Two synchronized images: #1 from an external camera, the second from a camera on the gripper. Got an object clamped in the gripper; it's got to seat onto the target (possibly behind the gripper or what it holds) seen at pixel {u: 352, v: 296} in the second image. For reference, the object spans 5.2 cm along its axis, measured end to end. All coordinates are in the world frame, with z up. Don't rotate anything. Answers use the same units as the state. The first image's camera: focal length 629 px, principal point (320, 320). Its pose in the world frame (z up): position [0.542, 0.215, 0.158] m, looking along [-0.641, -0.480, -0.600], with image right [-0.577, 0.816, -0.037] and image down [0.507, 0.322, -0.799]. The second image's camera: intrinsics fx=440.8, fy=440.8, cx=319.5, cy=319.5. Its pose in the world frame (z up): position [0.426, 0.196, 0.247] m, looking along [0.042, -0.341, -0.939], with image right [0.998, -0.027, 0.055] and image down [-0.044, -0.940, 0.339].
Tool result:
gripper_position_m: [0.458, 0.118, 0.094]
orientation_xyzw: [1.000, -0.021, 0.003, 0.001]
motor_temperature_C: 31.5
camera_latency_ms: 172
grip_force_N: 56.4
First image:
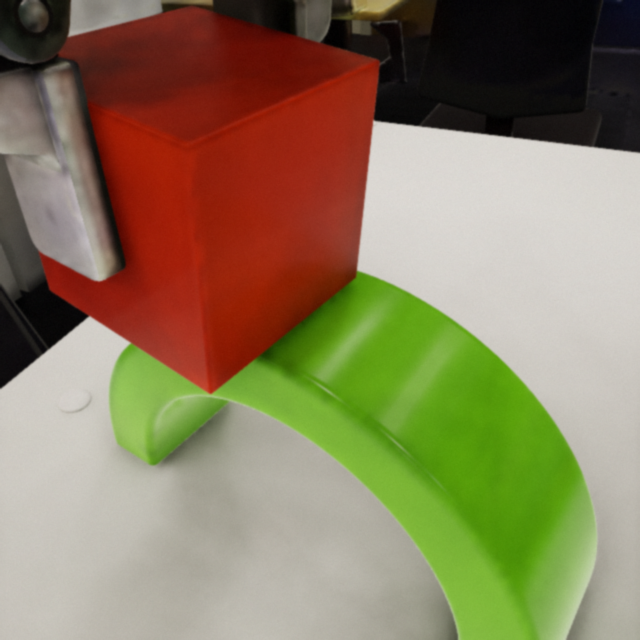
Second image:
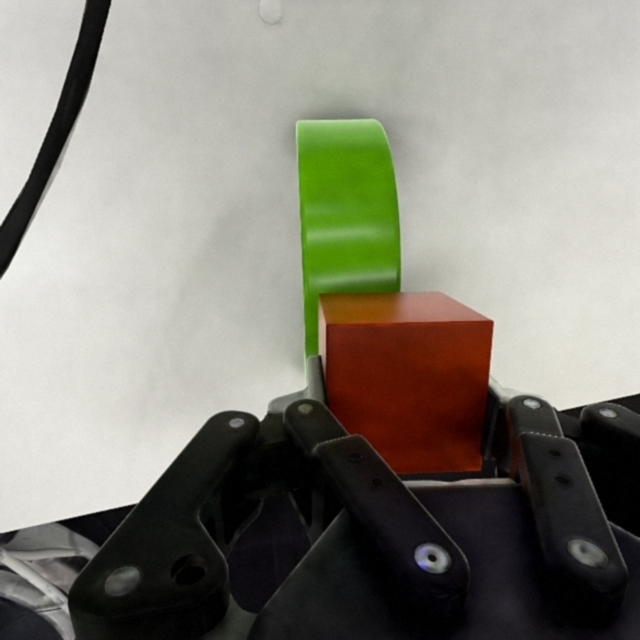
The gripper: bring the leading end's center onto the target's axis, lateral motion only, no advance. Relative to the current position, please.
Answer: [-0.010, 0.023, 0.000]
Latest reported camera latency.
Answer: 172 ms
